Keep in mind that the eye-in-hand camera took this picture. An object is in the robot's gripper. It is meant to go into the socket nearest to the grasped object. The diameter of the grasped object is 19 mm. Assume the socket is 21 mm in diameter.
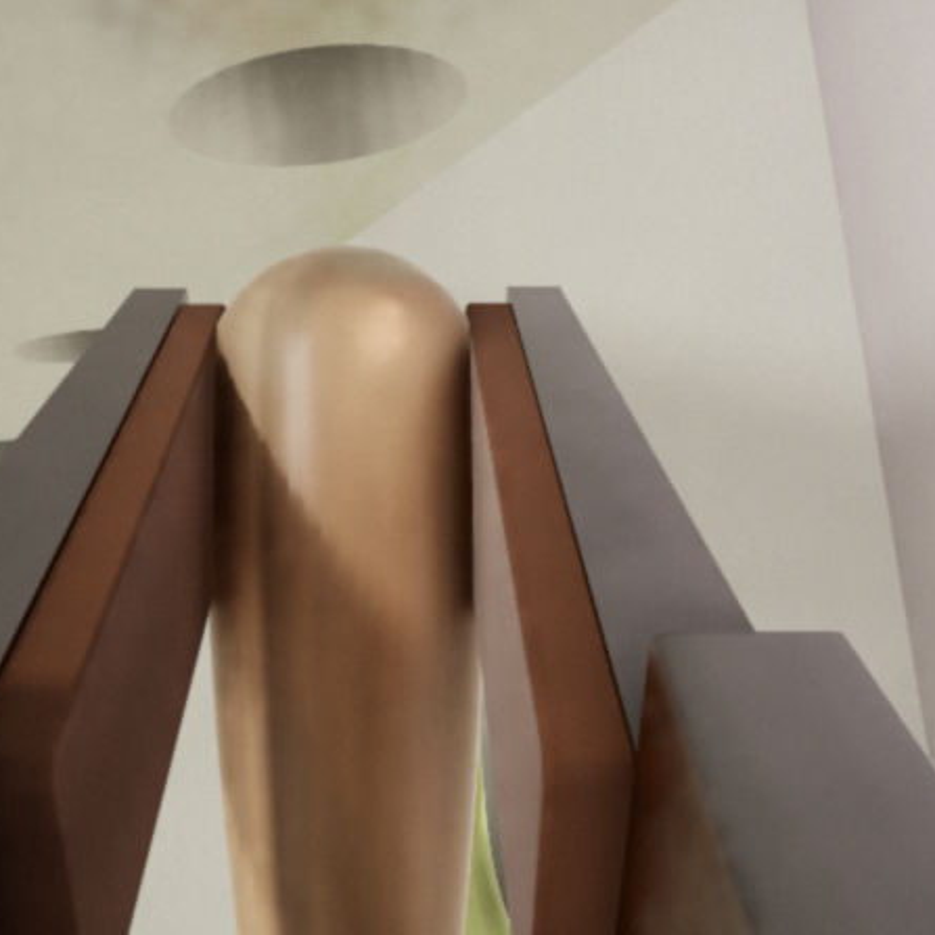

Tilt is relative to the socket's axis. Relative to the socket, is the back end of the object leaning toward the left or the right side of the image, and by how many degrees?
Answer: Toward the left side, 7 degrees
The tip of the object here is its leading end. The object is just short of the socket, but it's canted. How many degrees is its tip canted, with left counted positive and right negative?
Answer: -7°
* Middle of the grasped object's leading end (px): (345, 249)
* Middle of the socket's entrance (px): (319, 113)
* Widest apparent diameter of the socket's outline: 301 px
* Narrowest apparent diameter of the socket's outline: 117 px
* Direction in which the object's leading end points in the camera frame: [0.00, -1.00, 0.08]
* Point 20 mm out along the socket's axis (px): (355, 393)
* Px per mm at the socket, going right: 14.3
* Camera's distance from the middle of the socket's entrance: 8.2 cm
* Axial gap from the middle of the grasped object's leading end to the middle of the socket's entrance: 9.9 mm
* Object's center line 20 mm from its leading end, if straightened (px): (382, 536)
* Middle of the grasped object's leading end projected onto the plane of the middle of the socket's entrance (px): (327, 113)
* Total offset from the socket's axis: 0.6 mm
